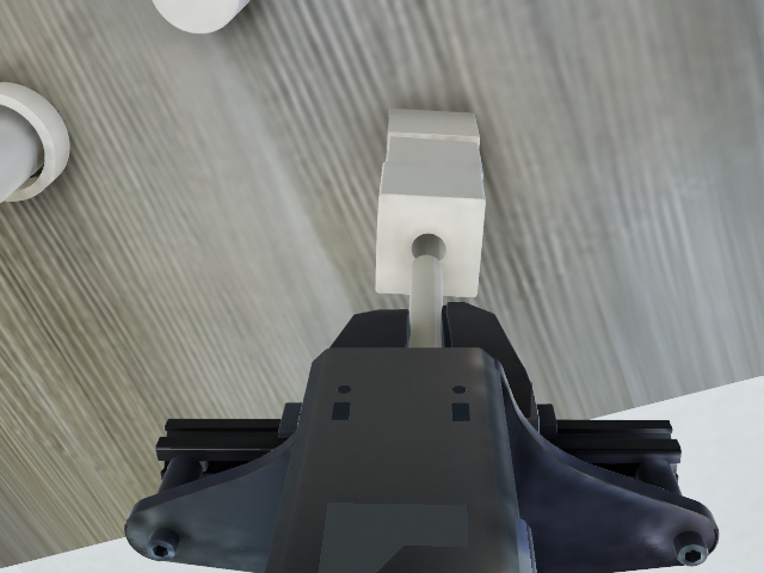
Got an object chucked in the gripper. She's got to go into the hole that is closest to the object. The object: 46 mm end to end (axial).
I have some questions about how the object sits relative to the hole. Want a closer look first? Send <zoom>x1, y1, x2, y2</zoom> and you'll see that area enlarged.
<zoom>370, 210, 490, 330</zoom>
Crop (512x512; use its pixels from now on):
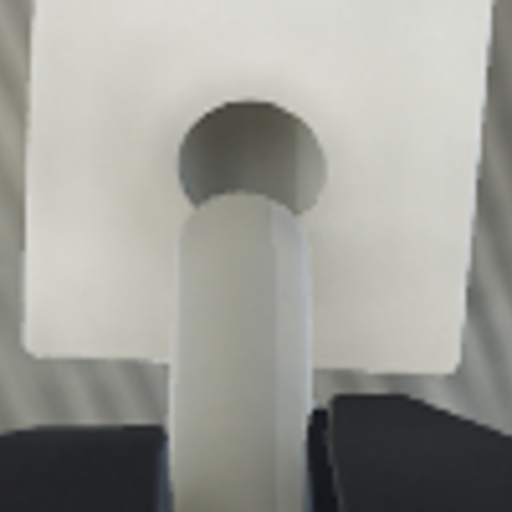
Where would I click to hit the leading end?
(241, 248)
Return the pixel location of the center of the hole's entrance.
(250, 167)
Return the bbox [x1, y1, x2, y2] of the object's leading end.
[174, 189, 308, 306]
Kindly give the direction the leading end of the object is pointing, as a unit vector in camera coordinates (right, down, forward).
[0.05, -0.49, 0.87]
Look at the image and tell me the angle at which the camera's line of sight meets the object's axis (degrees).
28
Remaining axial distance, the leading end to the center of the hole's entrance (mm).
2.1 mm
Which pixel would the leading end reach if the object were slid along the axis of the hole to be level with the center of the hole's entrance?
(241, 233)
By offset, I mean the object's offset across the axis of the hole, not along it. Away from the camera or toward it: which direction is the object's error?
Away from the camera.
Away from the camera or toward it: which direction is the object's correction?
Toward the camera.
